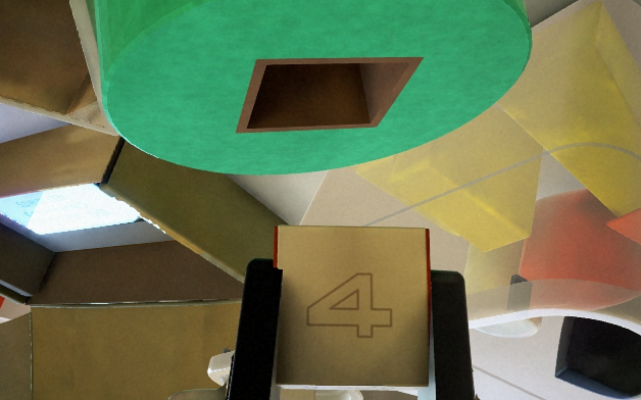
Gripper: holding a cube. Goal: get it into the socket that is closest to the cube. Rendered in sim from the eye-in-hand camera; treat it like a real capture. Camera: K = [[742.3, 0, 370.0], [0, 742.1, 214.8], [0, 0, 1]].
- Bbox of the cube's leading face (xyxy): [273, 223, 429, 256]
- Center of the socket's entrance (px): (324, 97)
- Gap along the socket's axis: 37.4 mm

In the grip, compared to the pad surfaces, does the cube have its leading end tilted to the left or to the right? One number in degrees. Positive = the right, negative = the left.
-1.5

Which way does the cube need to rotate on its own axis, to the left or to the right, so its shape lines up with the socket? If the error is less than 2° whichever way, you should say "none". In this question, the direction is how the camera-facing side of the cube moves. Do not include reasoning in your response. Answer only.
Right

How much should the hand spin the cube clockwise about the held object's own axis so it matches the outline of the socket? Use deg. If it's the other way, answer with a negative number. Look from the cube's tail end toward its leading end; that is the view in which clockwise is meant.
14.1

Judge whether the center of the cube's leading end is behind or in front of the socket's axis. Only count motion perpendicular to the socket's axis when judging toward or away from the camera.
In front

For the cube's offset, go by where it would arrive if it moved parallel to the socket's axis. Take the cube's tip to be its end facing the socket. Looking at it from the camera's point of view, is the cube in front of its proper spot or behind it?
front
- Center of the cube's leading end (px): (350, 241)
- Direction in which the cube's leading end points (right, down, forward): [0.01, -0.97, 0.25]
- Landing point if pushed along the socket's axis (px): (322, 81)

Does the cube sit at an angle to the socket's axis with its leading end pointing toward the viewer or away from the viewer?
Toward

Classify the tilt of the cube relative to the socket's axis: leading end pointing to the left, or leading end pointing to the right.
Right

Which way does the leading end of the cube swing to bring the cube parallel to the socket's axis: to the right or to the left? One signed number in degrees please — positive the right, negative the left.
-10.6
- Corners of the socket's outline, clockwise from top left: (265, 64), (410, 62), (371, 123), (246, 128)
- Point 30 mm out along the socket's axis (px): (345, 219)
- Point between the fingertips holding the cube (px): (352, 289)
